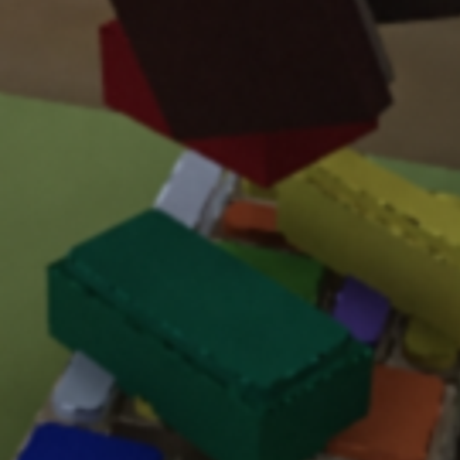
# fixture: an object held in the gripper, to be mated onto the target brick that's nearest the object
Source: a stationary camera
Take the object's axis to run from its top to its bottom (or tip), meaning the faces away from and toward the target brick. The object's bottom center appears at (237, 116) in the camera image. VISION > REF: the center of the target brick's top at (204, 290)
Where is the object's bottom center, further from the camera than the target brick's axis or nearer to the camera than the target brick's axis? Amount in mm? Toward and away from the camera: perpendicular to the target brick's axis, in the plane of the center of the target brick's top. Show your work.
Bottom at (237, 116), target brick at (204, 290)
Gap along the axis ≈ 13.7 mm
Pushed straight on, it lands at (233, 224)
Its miss has a component of 67.6 px further from the camera
Scale that way ≈ 5.64 px/mm
Offset = 67.6 / 5.64 = 12.0 mm
So: 12.0 mm further

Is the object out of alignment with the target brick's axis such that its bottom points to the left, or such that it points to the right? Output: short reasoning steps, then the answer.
Bottom at (237, 116)
10 mm back along its center line: (235, 32)
If it were straight, that would be at (239, 33)
The difference has a component of 4.9 px to the left
At about 10.06 px/mm, that's 4.9 / 10.06 = 0.5 mm
Its top leans asin(0.5 / 10) = 3° that way, so its bottom points to the right
So: Right

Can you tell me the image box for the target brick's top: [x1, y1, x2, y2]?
[58, 203, 361, 392]

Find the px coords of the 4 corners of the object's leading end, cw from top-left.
(103, 104), (211, 52), (377, 129), (265, 190)

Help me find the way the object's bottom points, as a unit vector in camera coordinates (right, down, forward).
[0.12, 0.86, 0.49]

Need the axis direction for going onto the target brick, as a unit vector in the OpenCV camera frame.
[0.07, 0.85, 0.52]

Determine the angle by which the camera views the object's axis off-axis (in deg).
59

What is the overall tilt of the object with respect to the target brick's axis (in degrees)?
3
